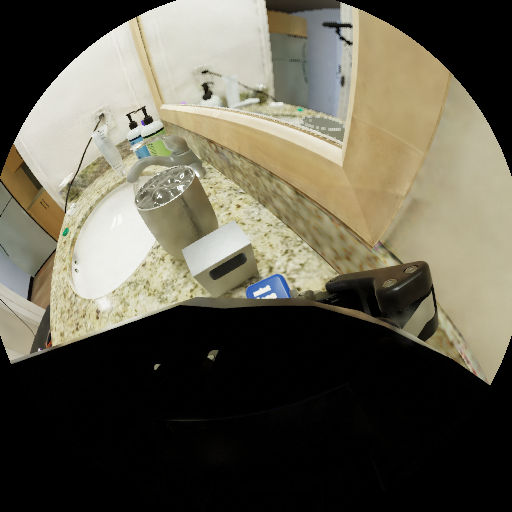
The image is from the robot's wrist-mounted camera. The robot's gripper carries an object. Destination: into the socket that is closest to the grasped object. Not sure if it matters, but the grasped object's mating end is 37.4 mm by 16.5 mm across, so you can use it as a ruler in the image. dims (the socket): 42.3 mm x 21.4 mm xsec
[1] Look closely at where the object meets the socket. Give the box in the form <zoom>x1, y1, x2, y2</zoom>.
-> <zoom>210, 220, 320, 330</zoom>
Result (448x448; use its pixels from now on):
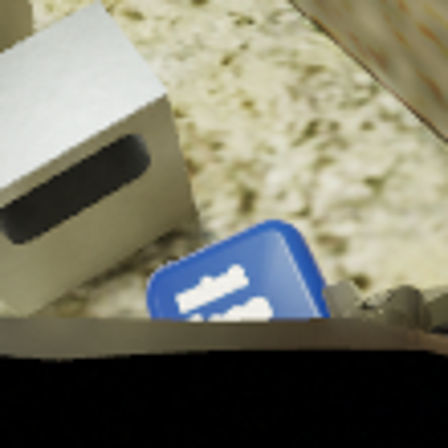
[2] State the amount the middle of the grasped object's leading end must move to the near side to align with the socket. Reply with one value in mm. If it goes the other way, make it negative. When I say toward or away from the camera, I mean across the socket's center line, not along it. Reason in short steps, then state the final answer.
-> Leading end at [219, 251], socket at [75, 190]
Gap along the axis ≈ 38.1 mm
Pushed straight in, it lands at [134, 129]
Its miss has a component of 19.3 px to the near side
Scale that way ≈ 2.16 px/mm
Offset = 19.3 / 2.16 = 8.9 mm
Answer: -8.9
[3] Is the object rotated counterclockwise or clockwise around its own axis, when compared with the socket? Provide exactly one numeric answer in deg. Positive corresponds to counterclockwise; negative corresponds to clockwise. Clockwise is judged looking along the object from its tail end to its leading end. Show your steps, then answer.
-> Across its leading end, its midline runs from [156, 279] to [284, 221]
Matched to the socket, that would run from [152, 274] to [286, 227]
So it's rolled about 13° counterclockwise
Answer: 13
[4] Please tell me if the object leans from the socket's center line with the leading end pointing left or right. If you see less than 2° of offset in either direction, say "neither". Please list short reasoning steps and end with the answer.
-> Leading end at [219, 251]
10 mm back along its center line: [234, 291]
If it were straight, that would be at [245, 287]
The difference has a component of 11.2 px left
At about 4.73 px/mm, that's 11.2 / 4.73 = 2.4 mm
Its tail end leans asin(2.4 / 10) = 14° that way, so its leading end points right
Answer: right
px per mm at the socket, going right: 4.0
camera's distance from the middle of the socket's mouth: 18.8 cm
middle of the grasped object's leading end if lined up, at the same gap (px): [150, 313]
